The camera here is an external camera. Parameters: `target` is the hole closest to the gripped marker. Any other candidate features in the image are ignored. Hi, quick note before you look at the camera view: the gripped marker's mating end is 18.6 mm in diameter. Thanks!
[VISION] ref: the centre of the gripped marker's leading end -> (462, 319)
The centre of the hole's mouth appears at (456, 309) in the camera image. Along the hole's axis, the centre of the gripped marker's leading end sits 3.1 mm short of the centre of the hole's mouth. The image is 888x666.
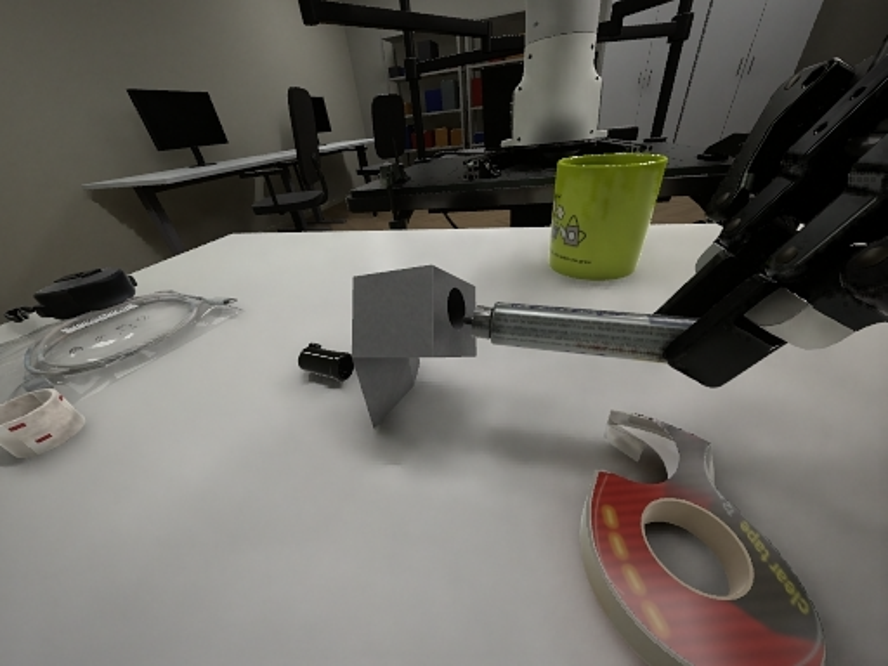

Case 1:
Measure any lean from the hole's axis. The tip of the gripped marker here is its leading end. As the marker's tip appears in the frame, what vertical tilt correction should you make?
Tip tilted down
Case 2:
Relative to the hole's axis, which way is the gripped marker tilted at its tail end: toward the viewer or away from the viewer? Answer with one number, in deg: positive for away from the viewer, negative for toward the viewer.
14
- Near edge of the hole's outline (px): (447, 309)
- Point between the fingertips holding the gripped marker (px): (677, 354)
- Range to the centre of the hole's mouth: 14.4 cm
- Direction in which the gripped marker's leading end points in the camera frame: [-0.97, -0.10, 0.22]
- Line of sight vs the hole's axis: 65°
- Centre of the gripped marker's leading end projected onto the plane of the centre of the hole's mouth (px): (456, 319)
